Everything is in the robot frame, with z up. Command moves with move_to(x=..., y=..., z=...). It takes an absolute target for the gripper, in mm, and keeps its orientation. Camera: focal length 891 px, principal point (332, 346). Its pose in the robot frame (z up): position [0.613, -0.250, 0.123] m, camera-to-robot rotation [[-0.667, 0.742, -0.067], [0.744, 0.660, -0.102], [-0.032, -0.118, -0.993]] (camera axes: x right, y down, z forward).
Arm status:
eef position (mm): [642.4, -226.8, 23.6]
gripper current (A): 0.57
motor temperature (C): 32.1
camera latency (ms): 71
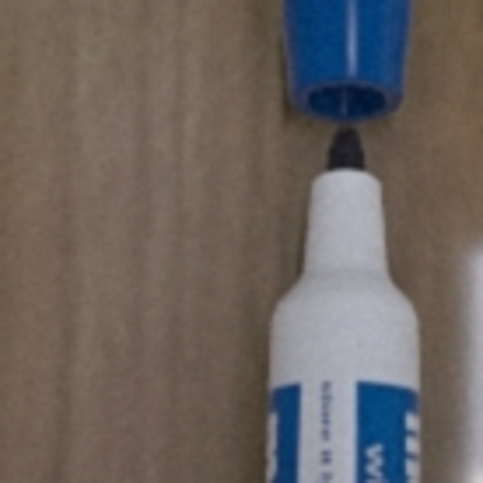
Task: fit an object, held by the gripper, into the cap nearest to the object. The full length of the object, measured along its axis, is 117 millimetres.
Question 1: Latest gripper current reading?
0.57 A
